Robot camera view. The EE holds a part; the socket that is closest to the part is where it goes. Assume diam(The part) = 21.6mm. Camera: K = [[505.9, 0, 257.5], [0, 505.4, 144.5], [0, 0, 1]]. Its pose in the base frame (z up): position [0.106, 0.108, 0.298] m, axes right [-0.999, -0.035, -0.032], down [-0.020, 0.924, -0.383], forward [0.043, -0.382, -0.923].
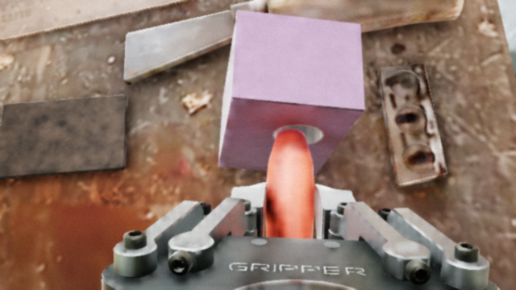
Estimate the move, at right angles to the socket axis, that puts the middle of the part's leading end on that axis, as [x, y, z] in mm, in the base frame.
[-4.0, 0.0, -12.6]
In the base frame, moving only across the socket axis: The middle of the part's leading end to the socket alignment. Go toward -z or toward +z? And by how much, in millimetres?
-z, 12.6 mm
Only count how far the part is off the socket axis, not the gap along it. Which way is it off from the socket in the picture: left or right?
Left
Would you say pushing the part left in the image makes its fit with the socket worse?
Yes
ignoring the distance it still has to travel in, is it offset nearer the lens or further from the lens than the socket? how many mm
nearer the lens, 12.7 mm
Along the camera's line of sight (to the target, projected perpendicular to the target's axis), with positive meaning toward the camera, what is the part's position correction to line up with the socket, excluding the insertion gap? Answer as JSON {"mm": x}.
{"mm": -12.7}
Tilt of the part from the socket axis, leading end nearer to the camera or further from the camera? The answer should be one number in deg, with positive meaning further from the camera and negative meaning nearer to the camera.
9
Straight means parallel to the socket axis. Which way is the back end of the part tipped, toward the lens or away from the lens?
Toward the lens
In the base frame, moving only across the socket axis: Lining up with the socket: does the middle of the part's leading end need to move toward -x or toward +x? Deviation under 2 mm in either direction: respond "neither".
-x
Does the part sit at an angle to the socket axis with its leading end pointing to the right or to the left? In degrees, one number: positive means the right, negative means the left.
0
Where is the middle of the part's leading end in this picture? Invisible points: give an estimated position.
x=290, y=136
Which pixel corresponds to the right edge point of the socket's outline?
x=322, y=135
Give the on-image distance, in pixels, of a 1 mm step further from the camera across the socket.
0.8
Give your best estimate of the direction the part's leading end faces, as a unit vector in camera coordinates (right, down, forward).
[0.05, -0.85, 0.52]
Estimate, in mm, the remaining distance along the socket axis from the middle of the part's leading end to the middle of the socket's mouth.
6.0 mm
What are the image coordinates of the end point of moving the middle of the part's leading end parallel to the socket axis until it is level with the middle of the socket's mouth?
x=290, y=124
